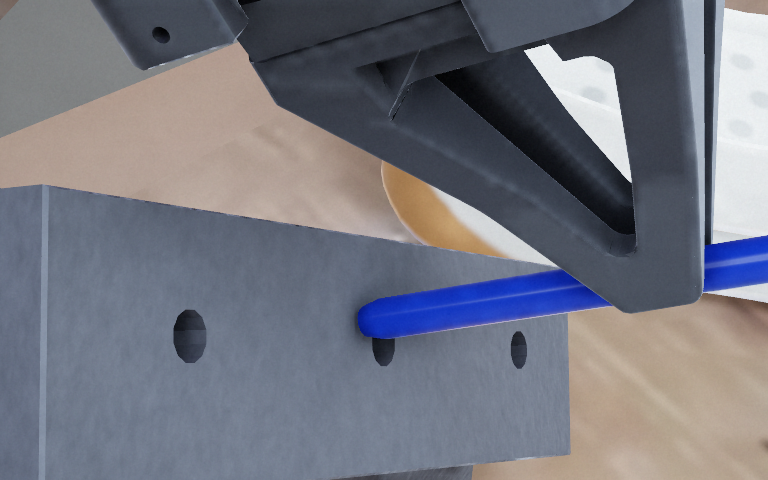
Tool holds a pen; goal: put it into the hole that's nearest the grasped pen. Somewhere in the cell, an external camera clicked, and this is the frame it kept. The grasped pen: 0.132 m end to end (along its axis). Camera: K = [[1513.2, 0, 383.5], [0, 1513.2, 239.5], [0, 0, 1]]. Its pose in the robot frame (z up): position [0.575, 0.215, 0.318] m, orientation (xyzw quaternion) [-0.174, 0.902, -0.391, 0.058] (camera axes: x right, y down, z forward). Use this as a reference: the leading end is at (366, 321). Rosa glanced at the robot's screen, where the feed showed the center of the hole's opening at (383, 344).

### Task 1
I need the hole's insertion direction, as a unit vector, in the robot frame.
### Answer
[0.91, 0.00, -0.42]
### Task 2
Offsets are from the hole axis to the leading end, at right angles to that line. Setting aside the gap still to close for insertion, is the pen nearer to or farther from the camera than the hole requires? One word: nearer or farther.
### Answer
nearer
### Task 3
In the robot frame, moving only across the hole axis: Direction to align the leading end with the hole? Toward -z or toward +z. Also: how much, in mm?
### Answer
-z, 7.9 mm
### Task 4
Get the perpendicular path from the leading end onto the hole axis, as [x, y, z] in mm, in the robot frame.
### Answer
[-3.6, -3.0, -7.9]
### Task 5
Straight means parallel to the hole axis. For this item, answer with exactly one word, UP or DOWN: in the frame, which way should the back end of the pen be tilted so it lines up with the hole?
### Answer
DOWN
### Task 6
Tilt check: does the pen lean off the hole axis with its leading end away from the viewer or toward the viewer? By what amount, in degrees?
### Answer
Away, 1 degree
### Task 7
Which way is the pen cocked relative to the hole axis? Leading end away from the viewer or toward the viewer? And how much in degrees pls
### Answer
Away, 1 degree
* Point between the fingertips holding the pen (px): (669, 285)
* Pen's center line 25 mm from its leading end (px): (480, 303)
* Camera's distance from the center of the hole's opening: 29.8 cm
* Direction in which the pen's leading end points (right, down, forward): [-0.84, 0.16, 0.52]
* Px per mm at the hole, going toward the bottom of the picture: 5.1
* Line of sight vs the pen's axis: 58 degrees
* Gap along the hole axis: 1.0 mm
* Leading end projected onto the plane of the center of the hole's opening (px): (361, 321)
